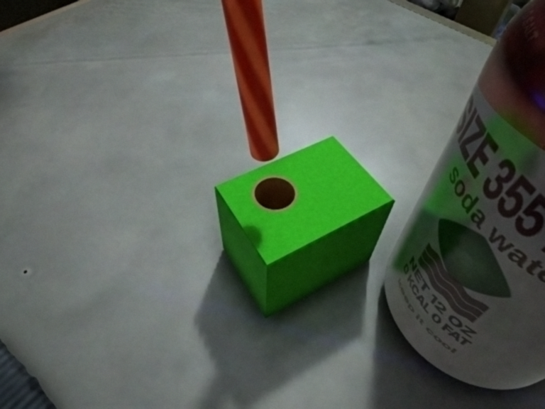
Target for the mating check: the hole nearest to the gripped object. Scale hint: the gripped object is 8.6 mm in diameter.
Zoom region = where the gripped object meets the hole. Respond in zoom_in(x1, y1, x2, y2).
zoom_in(150, 60, 350, 260)
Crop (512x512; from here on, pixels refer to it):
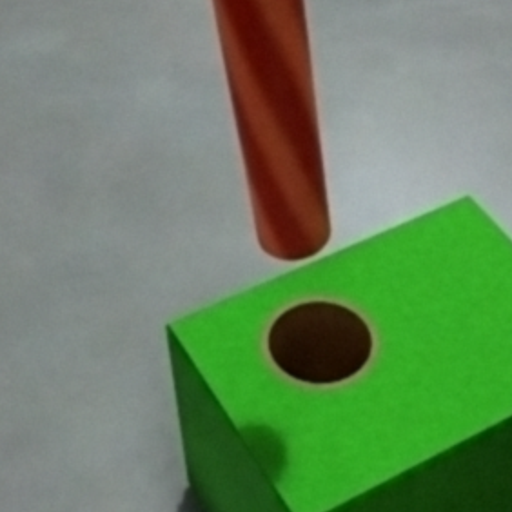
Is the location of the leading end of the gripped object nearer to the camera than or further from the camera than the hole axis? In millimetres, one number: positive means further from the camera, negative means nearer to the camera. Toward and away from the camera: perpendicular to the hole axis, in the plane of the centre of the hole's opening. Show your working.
Leading end at (294, 236), hole at (319, 341)
Gap along the axis ≈ 20.8 mm
Pushed straight in, it lands at (293, 346)
Its miss has a component of 5.8 px nearer to the camera
Scale that way ≈ 5.96 px/mm
Offset = 5.8 / 5.96 = 1.0 mm
=> -1.0
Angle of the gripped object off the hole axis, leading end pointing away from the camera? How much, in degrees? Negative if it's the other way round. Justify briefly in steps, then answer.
If it were straight, the gripped object would be seen about 44° from end-on
It's seen about 47° from end-on
Its top leans 47 - 44 = 3° further from the camera, so its leading end points nearer to the camera
=> -3
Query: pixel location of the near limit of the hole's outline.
(319, 383)
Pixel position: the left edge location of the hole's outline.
(268, 340)
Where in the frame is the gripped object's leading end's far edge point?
(296, 211)
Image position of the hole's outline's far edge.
(320, 301)
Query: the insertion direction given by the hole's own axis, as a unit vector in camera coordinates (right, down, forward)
[-0.02, 0.59, 0.80]
